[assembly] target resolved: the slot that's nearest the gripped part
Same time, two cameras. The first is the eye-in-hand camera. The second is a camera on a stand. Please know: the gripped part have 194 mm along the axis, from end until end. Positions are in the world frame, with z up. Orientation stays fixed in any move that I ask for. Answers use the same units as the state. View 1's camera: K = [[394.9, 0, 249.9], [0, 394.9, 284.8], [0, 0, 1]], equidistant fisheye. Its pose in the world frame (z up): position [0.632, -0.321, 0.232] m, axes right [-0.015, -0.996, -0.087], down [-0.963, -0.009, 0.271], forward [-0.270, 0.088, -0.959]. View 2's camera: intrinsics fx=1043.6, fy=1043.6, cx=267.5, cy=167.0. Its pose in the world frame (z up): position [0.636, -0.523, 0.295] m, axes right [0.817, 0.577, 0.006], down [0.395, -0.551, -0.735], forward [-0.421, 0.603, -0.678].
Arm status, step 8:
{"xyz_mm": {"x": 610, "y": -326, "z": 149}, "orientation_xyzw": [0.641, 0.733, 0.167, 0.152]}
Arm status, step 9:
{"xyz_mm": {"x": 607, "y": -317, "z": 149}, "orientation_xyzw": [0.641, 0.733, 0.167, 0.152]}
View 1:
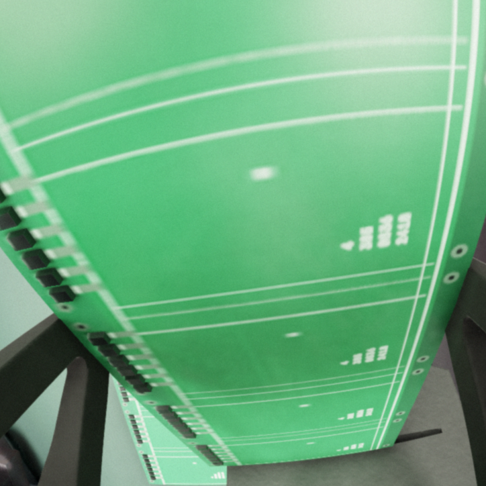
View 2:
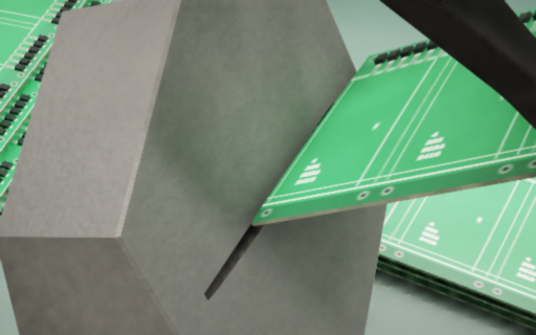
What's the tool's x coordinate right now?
607 mm

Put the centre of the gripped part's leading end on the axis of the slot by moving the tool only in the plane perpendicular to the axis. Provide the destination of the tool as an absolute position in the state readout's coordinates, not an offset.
{"x": 612, "y": -339, "z": 146}
